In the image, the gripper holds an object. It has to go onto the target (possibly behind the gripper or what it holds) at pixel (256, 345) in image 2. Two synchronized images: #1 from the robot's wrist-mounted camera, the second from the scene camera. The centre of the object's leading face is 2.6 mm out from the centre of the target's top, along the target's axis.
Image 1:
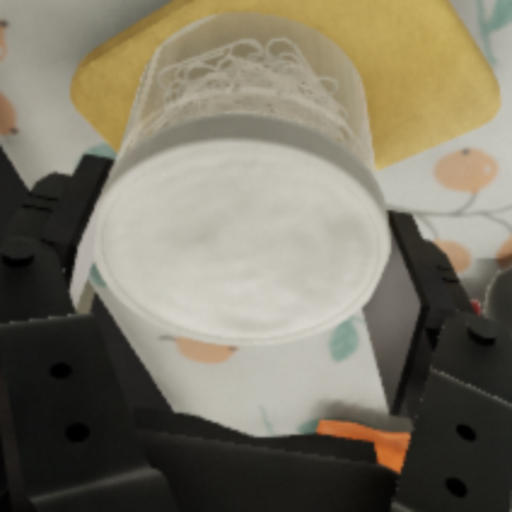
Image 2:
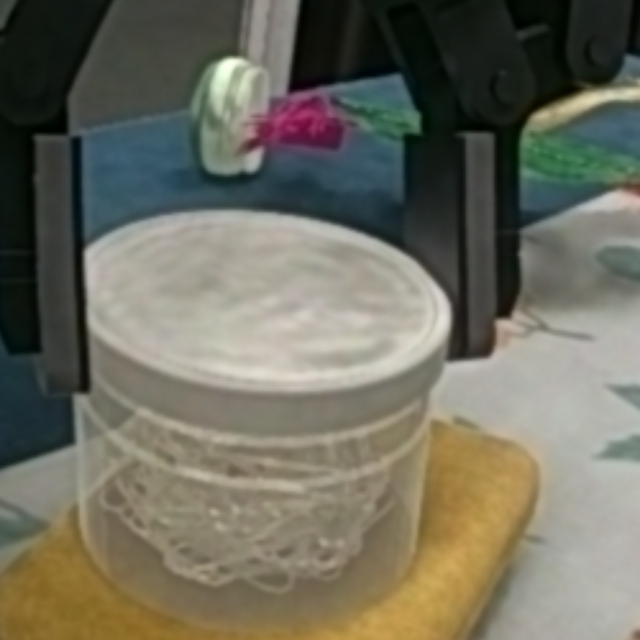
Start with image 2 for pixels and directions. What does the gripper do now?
It's lined up and straight, so slide it straight on.
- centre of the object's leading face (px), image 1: (243, 224)
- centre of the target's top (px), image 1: (243, 215)
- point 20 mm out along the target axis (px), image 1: (237, 296)
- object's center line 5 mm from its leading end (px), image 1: (241, 243)
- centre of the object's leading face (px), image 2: (258, 330)
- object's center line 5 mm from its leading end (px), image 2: (259, 303)
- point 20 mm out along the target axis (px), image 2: (265, 232)
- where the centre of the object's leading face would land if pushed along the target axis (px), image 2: (257, 344)
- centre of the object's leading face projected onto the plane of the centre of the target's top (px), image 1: (244, 215)
